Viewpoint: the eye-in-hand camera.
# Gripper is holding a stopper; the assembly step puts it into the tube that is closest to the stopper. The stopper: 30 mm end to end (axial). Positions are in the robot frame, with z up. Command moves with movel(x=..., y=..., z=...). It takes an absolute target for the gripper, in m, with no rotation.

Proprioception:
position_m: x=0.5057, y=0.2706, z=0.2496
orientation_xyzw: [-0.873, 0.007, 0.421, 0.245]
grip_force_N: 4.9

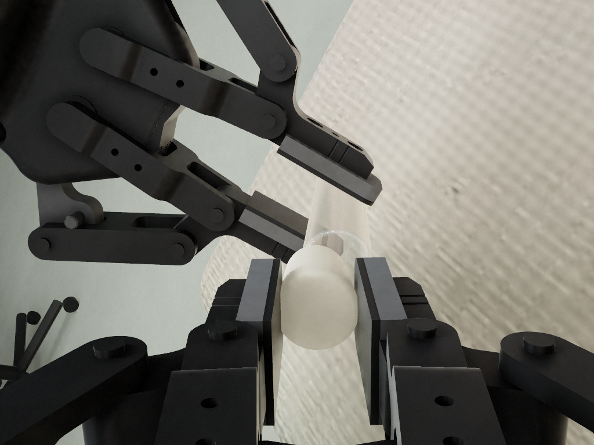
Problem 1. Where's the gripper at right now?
x=0.5057, y=0.2706, z=0.2496

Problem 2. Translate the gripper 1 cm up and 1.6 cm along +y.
movel(x=0.5057, y=0.2866, z=0.2596)

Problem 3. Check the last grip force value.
4.9 N
